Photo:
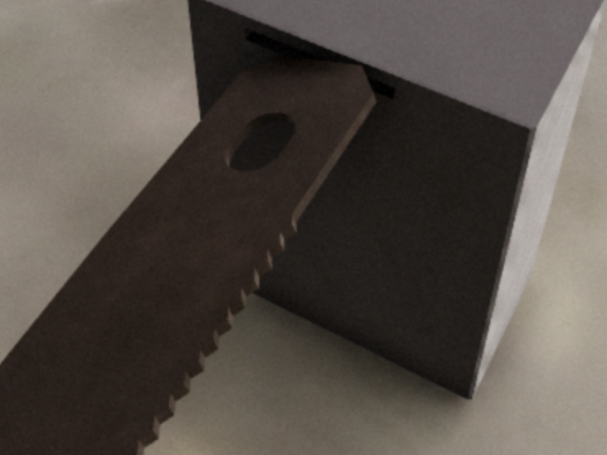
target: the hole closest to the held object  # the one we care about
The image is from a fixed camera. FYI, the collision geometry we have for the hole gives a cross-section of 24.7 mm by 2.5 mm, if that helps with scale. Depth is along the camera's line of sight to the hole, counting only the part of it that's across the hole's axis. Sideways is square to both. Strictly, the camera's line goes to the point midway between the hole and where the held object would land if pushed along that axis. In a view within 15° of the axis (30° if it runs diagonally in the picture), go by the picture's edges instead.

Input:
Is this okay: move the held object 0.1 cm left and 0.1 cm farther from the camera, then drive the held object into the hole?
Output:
No. Roll the held object 20° clockwise, as seen from its rear end. Then make that move, and push it straight in.
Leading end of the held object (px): [322, 64]
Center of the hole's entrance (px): [317, 62]
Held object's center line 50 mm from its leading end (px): [120, 338]
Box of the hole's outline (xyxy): [244, 27, 395, 99]
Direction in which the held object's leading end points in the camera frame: [0.49, -0.63, 0.60]
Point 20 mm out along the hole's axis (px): [247, 158]
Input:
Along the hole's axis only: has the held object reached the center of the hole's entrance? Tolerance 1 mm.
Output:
Yes
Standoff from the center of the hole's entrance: 0.0 cm
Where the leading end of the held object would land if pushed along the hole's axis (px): [323, 63]
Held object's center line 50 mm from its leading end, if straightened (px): [121, 339]
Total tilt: 0°
